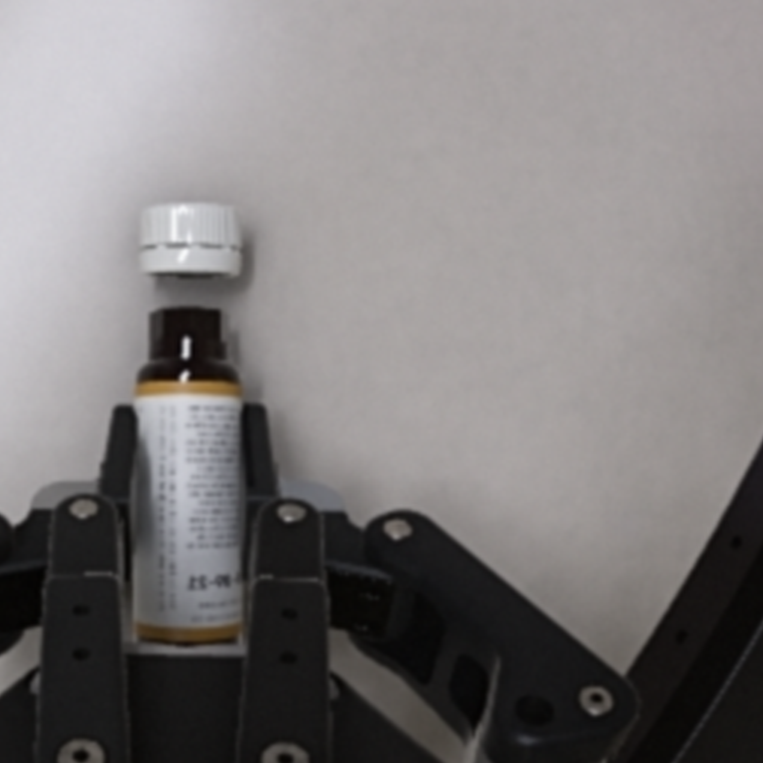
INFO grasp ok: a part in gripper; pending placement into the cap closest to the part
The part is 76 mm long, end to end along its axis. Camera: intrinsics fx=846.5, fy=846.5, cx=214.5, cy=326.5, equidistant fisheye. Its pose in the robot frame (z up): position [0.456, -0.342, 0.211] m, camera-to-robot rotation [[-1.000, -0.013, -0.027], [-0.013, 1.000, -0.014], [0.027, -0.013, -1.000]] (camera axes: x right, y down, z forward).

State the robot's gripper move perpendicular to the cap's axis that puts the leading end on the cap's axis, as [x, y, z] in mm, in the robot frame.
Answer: [-0.1, 0.0, -0.3]

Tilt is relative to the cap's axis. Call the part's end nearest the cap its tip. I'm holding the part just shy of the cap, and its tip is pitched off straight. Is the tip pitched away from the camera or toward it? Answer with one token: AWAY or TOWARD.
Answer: AWAY

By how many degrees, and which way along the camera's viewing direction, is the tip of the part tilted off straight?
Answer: 9° away from the camera

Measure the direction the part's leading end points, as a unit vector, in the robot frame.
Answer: [0.01, -0.99, -0.16]

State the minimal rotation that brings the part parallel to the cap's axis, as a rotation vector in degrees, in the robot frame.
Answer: [-9, 0, 0]
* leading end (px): (189,313)
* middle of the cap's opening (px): (190,274)
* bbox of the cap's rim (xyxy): [149, 271, 231, 277]
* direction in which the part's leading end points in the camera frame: [0.00, -0.99, 0.17]
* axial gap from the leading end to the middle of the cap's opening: 9 mm
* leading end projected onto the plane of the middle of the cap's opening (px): (189,274)
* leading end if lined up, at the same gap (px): (189,313)
